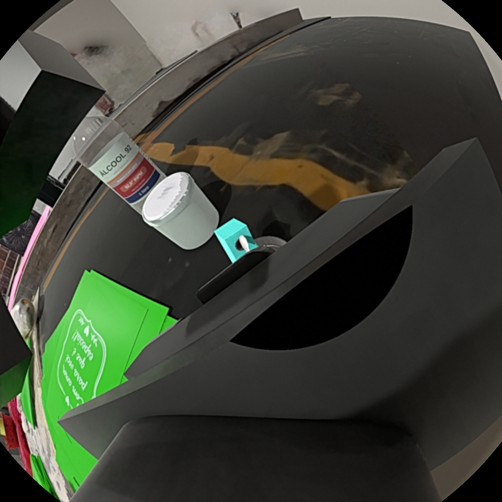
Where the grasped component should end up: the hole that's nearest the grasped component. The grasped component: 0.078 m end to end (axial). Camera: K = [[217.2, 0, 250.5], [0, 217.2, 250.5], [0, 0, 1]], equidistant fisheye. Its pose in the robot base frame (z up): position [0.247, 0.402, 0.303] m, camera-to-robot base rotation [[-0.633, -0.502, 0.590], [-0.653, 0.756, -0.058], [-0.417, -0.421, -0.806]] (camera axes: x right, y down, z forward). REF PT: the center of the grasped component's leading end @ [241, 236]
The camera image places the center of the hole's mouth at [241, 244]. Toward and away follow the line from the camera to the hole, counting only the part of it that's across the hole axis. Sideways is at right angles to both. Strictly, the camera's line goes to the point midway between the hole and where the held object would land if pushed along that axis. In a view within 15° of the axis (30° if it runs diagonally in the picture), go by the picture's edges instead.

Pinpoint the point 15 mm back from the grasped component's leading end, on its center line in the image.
[246, 248]
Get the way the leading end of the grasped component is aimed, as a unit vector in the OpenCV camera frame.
[-0.29, -0.60, 0.74]
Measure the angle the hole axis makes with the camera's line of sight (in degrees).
32°
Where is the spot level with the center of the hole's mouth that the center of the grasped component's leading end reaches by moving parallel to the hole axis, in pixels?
[240, 236]
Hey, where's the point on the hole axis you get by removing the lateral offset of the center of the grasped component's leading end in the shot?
[241, 244]
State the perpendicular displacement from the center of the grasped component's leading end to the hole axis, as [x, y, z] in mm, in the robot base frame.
[-1.6, 4.2, -4.7]
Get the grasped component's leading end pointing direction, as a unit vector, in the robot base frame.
[0.92, -0.31, -0.22]
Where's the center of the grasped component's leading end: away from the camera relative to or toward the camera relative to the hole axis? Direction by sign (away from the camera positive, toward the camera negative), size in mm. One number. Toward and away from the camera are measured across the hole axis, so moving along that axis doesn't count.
-4.4
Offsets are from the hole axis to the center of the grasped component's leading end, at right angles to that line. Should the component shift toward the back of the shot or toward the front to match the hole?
Toward the back
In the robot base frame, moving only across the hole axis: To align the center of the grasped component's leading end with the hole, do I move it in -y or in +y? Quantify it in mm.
+y, 4.2 mm
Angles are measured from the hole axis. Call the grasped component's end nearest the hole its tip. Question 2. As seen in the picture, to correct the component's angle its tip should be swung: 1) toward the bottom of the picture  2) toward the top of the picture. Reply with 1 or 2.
1
